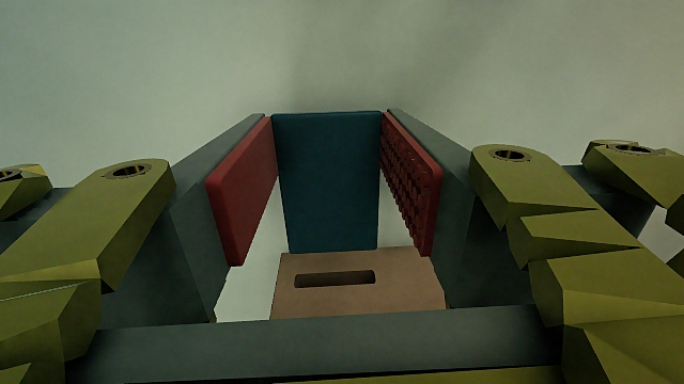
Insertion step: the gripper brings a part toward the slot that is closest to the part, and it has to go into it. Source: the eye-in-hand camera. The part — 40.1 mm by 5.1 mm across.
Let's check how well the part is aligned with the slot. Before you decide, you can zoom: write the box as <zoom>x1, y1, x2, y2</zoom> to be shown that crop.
<zoom>120, 24, 480, 384</zoom>
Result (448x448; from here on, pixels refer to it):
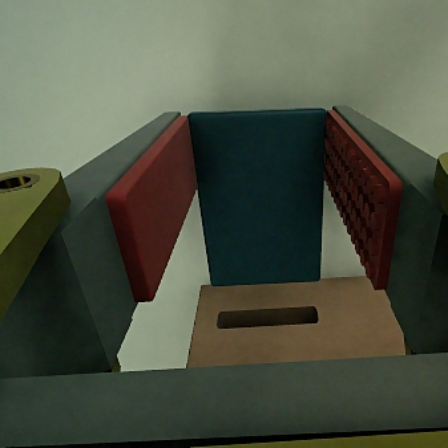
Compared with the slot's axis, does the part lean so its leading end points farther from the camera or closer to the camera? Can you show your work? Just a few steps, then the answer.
Leading end at [265, 281]
50 mm back along its center line: [259, 150]
If it were straight, that would be at [258, 156]
The difference has a component of 6.3 px farther from the camera
At about 1.33 px/mm, that's 6.3 / 1.33 = 4.7 mm
Its rear end leans asin(4.7 / 50) = 5° that way, so its leading end points closer to the camera
=> closer
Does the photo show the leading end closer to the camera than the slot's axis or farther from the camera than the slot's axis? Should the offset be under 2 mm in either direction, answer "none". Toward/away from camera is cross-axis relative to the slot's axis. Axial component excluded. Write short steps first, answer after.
Leading end at [265, 281], slot at [267, 317]
Gap along the axis ≈ 31.8 mm
Pushed straight in, it lands at [269, 336]
Its miss has a component of 19.5 px closer to the camera
Scale that way ≈ 1.9 px/mm
Offset = 19.5 / 1.9 = 10.3 mm
=> closer
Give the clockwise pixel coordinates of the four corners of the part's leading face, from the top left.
[212, 279], [318, 274], [321, 283], [210, 288]
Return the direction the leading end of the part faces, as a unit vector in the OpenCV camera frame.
[0.03, 0.89, 0.45]
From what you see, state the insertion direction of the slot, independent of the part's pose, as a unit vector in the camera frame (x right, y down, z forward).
[0.03, 0.84, 0.54]
